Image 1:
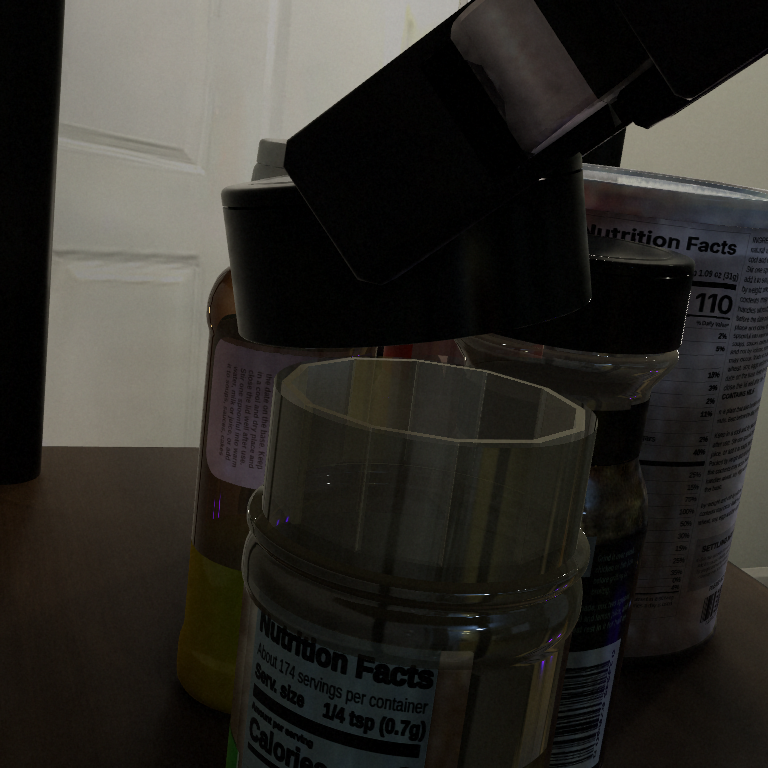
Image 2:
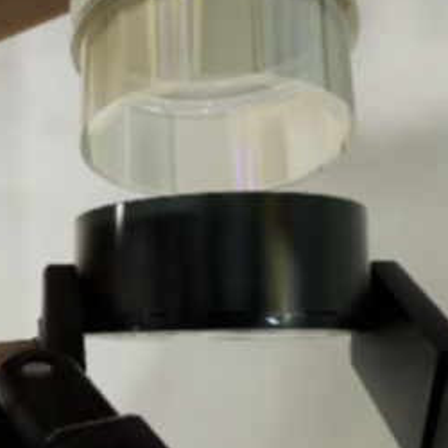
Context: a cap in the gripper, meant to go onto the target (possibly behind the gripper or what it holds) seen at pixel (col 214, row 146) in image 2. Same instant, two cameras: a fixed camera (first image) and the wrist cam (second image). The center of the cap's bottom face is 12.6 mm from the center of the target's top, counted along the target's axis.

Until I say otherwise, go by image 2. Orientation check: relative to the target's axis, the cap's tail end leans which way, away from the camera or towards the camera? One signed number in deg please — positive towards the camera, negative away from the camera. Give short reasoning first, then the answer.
If it were straight, the cap would be seen about 68° from end-on
It's seen about 81° from end-on
Its tail end leans 81 - 68 = 13° away from the camera, so its leading end points towards the camera
Answer: -13
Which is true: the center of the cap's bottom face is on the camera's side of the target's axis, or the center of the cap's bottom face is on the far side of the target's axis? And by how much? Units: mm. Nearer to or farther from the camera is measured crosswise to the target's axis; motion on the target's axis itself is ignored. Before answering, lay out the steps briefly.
Image 2: leading end at (215, 218), target at (214, 146)
Image 1: leading end at (414, 312), target at (435, 395)
Let g be the gap along the axis, d the offset away from image 2's camera, and s the offset to the right in image 2
s ≈ -0.3 mm
In image 2 it looks 13.6 mm out along the axis: 0.89 g + 0.45 d = 13.6
In image 1 it looks -5.0 mm across the axis (right is positive): -1.0 d - 0.01 s = -5.0
Solving: g = 12.8 mm, d = 5.0 mm
Answer: Far side, 5.0 mm
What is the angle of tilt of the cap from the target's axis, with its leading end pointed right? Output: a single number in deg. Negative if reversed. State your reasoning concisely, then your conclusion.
Leading end at (215, 218)
20 mm back along its center line: (218, 324)
If it were straight, that would be at (219, 320)
The difference has a component of 1.3 px left
At about 5.51 px/mm, that's 1.3 / 5.51 = 0.2 mm
Its tail end leans asin(0.2 / 20) = 1° that way, so its leading end points right
Answer: 1
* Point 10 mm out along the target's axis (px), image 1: (444, 333)
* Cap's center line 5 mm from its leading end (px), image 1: (410, 280)
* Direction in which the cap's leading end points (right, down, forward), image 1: [0.10, 0.97, 0.21]
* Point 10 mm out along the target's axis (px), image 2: (216, 195)
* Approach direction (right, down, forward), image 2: [0.03, -0.95, 0.30]
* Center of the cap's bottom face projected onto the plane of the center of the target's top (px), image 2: (213, 158)
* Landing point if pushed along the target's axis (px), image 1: (403, 390)
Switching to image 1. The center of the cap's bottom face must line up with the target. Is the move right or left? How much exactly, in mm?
Right, 5.0 mm
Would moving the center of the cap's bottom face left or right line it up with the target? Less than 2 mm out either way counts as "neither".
Right
